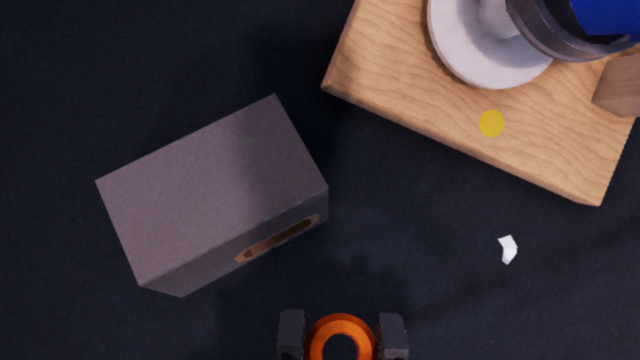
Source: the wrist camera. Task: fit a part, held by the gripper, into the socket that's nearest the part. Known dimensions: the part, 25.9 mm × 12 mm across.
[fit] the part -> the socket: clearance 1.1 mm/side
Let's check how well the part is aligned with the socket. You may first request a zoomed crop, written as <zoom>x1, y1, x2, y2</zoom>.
<zoom>190, 160, 390, 360</zoom>
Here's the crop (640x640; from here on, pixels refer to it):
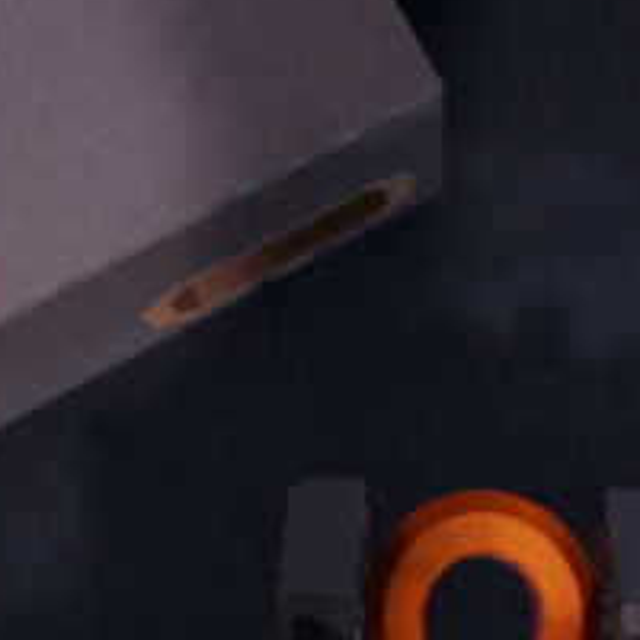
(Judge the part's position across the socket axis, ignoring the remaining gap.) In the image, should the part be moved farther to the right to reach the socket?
No
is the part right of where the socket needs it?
yes
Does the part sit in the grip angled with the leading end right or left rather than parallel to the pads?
left
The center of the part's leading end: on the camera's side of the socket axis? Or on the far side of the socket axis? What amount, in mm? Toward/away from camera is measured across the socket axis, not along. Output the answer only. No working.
far side, 2.5 mm
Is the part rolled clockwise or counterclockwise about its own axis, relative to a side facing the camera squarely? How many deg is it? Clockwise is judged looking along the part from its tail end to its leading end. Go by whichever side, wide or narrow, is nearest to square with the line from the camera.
clockwise, 2 degrees
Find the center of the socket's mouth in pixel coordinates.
x=282, y=251
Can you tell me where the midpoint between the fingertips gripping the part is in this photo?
x=482, y=566
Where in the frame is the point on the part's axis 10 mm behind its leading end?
x=467, y=589
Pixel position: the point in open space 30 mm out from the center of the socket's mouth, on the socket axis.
x=404, y=487
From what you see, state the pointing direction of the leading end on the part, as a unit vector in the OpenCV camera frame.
[-0.47, -0.84, 0.27]
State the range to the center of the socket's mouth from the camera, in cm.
18.6 cm
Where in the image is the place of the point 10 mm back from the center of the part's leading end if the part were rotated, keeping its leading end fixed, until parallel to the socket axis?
x=467, y=589
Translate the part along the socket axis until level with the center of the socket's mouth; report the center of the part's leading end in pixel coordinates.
x=291, y=251
